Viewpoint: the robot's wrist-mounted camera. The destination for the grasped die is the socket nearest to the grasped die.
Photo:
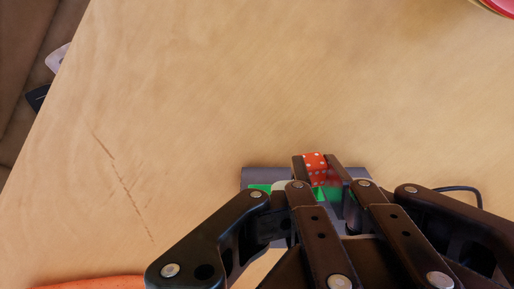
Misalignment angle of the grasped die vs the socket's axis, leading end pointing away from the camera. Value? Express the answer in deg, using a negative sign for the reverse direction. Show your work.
Leading end at (310, 179)
10 mm back along its center line: (311, 166)
If it were straight, that would be at (311, 165)
The difference has a component of 1.3 px nearer to the camera
At about 0.86 px/mm, that's 1.3 / 0.86 = 1.5 mm
Its back end leans asin(1.5 / 10) = 9° that way, so its leading end points further from the camera
Final answer: 9
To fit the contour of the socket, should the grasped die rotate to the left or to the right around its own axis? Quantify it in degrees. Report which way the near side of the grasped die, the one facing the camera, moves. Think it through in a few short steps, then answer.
Across its leading end, its midline runs from (298, 181) to (321, 177)
Matched to the socket, that would run from (297, 179) to (322, 179)
So it's rolled about 12° to the right
Final answer: 12° left
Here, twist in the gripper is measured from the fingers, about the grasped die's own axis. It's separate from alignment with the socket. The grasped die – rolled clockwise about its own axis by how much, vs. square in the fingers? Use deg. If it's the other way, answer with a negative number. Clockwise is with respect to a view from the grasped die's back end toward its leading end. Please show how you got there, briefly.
Across its leading end, its midline runs from (298, 181) to (321, 177)
Square in the fingers, that would run from (297, 179) to (322, 179)
So it's rolled about 11° anticlockwise
Final answer: -11
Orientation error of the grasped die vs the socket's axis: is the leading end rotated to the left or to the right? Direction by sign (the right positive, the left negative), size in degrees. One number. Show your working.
Leading end at (310, 179)
10 mm back along its center line: (311, 166)
If it were straight, that would be at (311, 165)
The difference has a component of 0.2 px to the right
At about 1.74 px/mm, that's 0.2 / 1.74 = 0.1 mm
Its back end leans asin(0.1 / 10) = 1° that way, so its leading end points to the left
Final answer: -1
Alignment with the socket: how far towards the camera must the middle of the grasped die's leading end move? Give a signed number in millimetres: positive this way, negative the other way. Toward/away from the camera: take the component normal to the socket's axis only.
-3.3
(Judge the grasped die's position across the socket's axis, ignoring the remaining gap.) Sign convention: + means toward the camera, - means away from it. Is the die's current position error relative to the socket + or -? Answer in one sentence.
The error is +.
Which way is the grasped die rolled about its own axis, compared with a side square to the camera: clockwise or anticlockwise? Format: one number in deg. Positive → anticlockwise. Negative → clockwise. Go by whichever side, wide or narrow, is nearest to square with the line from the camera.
26
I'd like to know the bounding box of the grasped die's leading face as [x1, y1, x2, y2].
[294, 169, 327, 190]
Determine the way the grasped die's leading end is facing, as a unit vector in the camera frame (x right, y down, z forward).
[0.02, 0.82, 0.58]
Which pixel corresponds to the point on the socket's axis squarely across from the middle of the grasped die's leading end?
(310, 176)
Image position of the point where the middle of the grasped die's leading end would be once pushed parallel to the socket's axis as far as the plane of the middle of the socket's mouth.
(308, 195)
